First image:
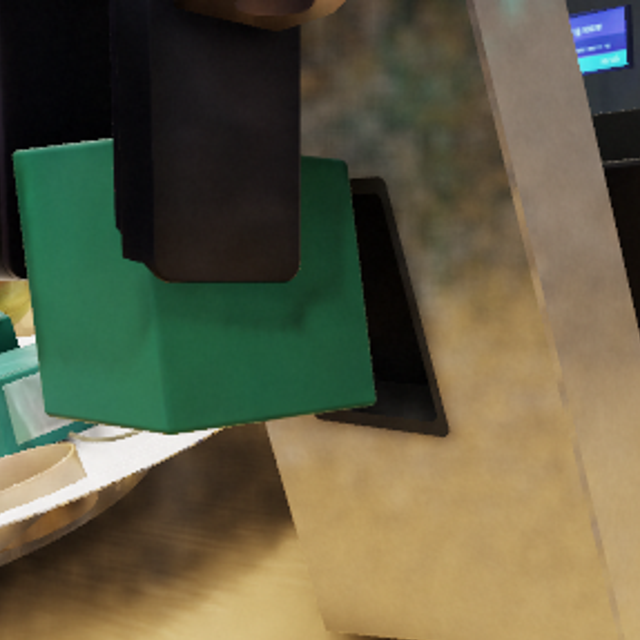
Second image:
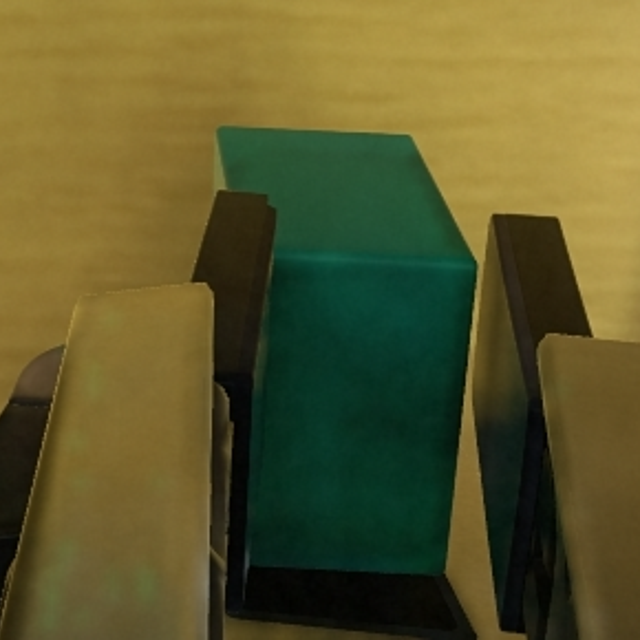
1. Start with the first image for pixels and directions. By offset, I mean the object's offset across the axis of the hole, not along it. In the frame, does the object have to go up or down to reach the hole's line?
It has to go down in the frame.

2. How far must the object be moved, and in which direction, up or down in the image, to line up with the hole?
5 mm down

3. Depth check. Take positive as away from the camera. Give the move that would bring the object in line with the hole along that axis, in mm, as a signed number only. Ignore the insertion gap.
+3

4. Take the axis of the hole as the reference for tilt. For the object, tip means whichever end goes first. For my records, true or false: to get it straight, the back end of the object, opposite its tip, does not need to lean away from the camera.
False

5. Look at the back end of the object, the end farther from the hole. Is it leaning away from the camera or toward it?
Toward it

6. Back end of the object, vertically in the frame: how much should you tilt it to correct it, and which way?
12.2°, down

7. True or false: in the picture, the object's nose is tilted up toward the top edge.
False
